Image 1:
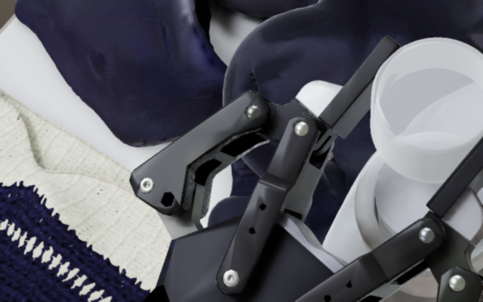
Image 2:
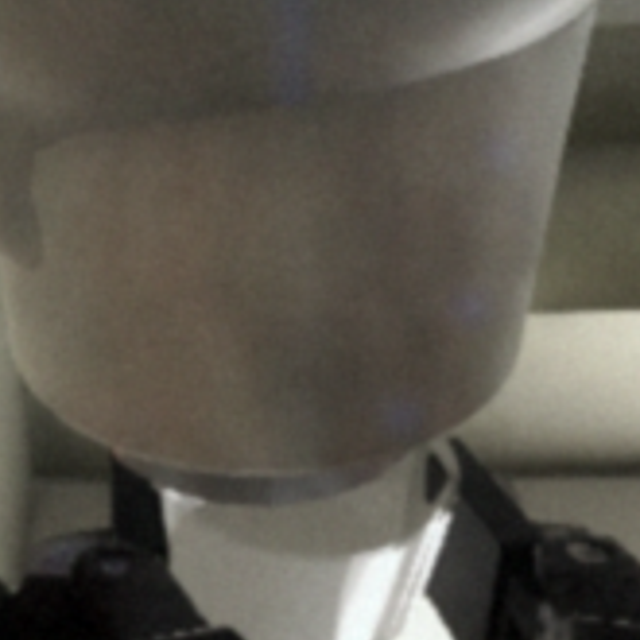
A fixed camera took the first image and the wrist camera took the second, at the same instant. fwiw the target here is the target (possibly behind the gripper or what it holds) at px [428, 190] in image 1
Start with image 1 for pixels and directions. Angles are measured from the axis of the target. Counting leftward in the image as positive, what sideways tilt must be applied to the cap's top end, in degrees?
4°
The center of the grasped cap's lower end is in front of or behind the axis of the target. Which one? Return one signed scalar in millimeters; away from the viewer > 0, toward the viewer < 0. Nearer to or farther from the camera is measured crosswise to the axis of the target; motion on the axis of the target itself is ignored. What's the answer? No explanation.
+18
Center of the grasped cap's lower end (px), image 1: [434, 123]
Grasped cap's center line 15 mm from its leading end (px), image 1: [435, 106]
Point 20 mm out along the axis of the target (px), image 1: [425, 170]
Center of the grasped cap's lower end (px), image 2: [300, 450]
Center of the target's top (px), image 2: [255, 402]
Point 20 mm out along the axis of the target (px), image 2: [251, 522]
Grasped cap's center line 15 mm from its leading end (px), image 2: [288, 524]
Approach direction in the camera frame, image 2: [-0.06, -0.77, -0.63]
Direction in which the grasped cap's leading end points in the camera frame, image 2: [0.00, -0.76, -0.65]
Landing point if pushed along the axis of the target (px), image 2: [308, 331]
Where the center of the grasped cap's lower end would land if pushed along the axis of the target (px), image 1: [437, 145]
